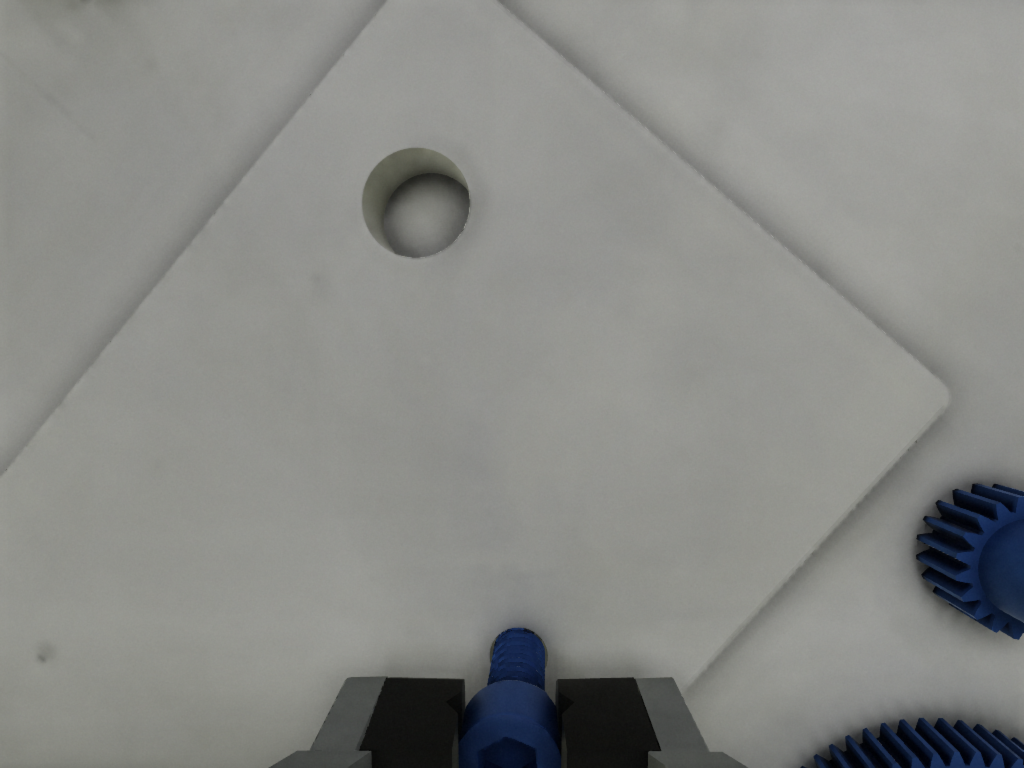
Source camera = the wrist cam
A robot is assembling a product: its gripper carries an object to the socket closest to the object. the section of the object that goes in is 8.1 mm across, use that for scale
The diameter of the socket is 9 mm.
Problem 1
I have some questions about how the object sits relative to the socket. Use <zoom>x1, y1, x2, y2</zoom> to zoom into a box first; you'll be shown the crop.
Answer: <zoom>430, 560, 620, 750</zoom>
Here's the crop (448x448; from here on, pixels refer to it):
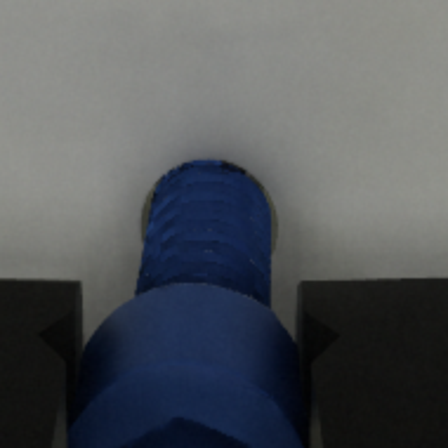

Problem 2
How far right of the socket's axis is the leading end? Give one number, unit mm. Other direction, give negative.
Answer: 0

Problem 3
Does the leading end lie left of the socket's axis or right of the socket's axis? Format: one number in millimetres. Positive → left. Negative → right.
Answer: 0

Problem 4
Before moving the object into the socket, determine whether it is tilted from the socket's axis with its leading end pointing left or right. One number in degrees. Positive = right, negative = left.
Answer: 0

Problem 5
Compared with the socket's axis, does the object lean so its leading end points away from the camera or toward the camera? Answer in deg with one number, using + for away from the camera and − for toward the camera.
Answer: -1

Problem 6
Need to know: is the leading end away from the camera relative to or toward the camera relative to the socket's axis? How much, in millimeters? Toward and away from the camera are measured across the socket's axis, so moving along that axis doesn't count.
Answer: toward, 1 mm

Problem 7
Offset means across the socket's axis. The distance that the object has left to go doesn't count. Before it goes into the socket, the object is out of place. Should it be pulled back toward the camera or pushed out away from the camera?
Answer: Pushed out

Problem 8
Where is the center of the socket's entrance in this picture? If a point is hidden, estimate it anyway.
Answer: (208, 227)

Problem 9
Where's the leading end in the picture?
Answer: (210, 216)

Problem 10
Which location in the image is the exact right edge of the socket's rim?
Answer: (276, 235)

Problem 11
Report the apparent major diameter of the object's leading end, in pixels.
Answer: 124 px

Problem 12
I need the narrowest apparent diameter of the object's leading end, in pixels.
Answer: 117 px

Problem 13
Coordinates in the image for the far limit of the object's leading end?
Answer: (205, 275)

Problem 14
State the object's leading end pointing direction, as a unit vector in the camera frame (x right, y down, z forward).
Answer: [0.06, -0.06, 1.00]

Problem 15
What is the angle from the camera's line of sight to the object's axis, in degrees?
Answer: 26 degrees

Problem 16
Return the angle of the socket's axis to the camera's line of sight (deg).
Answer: 25 degrees

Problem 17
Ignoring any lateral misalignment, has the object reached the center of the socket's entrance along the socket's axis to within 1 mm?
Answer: yes

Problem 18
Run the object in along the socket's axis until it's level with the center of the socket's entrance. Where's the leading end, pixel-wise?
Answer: (210, 214)

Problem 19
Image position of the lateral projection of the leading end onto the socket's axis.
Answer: (208, 229)

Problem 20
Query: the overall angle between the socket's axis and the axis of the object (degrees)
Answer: 1 degree
